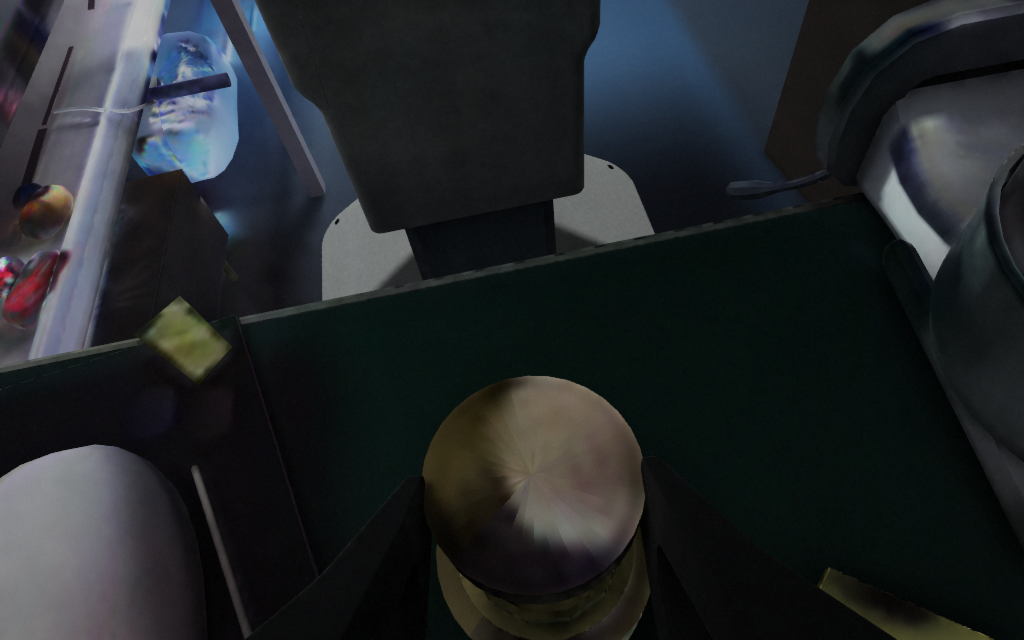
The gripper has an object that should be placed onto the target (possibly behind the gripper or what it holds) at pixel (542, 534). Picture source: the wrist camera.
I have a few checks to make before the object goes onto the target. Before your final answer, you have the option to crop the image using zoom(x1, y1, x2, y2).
zoom(330, 260, 710, 640)
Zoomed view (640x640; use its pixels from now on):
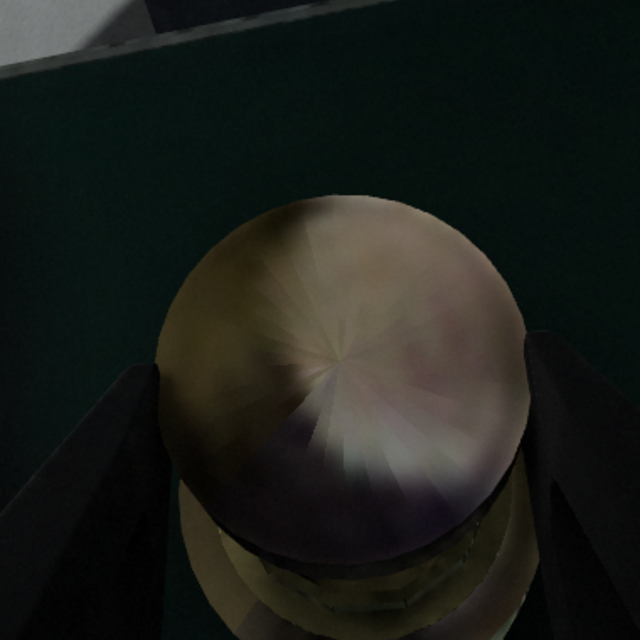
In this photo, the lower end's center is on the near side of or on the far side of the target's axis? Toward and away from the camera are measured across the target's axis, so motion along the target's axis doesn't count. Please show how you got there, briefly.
Lower end at (345, 387), target at (358, 462)
Gap along the axis ≈ 22.8 mm
Pushed straight on, it lands at (357, 445)
Its miss has a component of 17.4 px to the far side
Scale that way ≈ 7.85 px/mm
Offset = 17.4 / 7.85 = 2.2 mm
Answer: Far side
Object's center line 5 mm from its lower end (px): (342, 372)
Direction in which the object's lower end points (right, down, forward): [0.10, 0.55, 0.83]
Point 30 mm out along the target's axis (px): (341, 385)
